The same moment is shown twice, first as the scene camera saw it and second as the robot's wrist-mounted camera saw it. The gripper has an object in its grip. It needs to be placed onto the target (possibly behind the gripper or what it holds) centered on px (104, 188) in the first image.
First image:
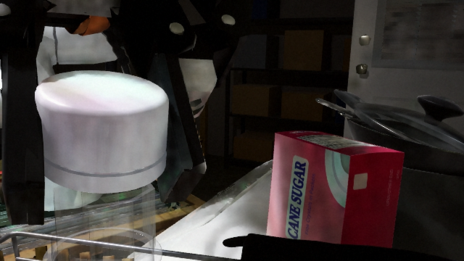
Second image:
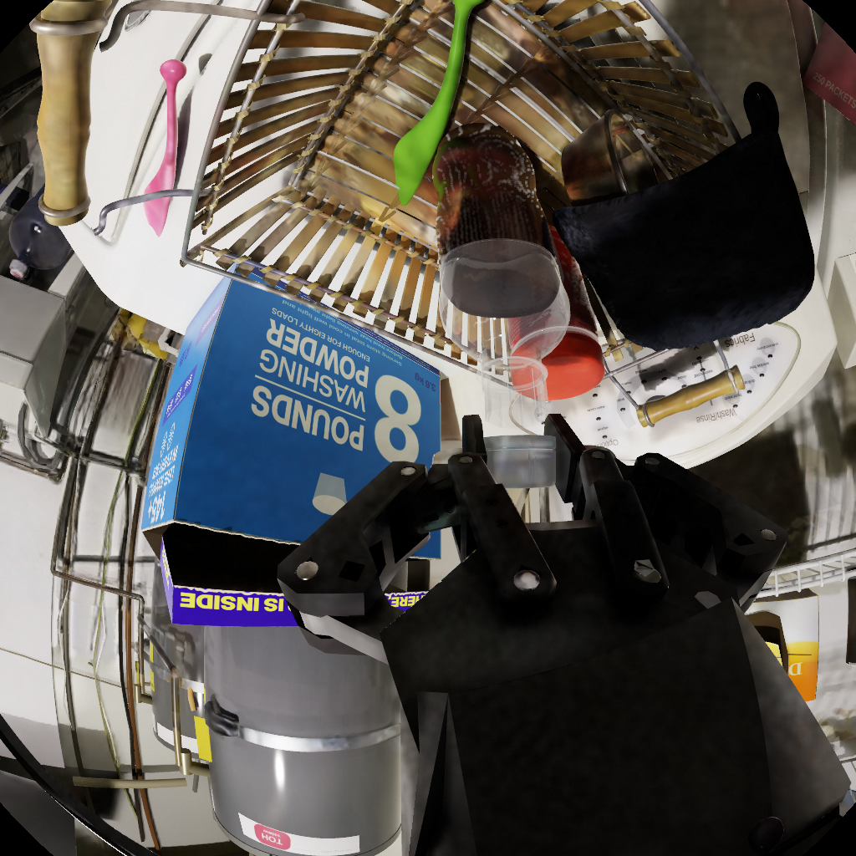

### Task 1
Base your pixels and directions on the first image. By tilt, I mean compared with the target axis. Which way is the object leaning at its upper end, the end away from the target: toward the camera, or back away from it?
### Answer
Toward the camera

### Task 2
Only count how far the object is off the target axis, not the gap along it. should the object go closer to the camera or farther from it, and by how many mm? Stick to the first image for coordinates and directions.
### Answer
farther from the camera, 2 mm

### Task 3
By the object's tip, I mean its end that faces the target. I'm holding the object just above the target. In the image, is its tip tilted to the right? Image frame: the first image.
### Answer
No

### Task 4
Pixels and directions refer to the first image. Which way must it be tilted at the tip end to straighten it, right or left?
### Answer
right

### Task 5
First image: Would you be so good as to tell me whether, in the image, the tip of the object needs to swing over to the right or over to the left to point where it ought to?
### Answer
It needs to swing 3° over to the right.
